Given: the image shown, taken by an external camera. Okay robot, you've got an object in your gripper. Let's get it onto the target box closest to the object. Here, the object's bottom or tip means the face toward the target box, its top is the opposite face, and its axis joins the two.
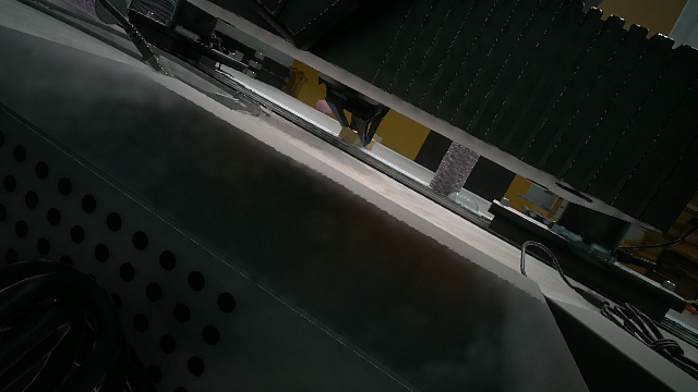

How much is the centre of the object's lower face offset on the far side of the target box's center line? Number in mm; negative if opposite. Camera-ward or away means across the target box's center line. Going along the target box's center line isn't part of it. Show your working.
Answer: Bottom at (343, 81), target box at (265, 164)
Gap along the axis ≈ 27.3 mm
Pushed straight on, it lands at (299, 171)
Its miss has a component of 7.9 px farther from the camera
Scale that way ≈ 0.76 px/mm
Offset = 7.9 / 0.76 = 10.4 mm
Answer: 10.4
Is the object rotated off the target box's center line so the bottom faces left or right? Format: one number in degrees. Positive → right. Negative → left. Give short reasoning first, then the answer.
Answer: Bottom at (343, 81)
20 mm back along its center line: (378, 9)
If it were straight, that would be at (377, 9)
The difference has a component of 0.8 px right
At about 3.93 px/mm, that's 0.8 / 3.93 = 0.2 mm
Its top leans asin(0.2 / 20) = 1° that way, so its bottom points left
Answer: -1
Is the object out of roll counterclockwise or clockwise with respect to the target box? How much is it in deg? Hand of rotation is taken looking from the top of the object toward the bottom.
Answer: 1 deg counterclockwise
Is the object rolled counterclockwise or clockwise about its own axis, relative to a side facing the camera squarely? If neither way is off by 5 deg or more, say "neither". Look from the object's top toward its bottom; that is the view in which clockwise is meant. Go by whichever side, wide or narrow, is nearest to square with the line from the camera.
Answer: Clockwise
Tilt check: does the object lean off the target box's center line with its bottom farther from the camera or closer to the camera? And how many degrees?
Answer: 0 deg
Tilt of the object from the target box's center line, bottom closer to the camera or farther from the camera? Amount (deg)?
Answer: 0 deg
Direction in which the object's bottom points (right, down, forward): [-0.46, 0.87, 0.20]
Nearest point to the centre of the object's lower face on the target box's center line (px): (312, 63)
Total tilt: 1 deg
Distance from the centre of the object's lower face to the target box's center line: 13.6 mm
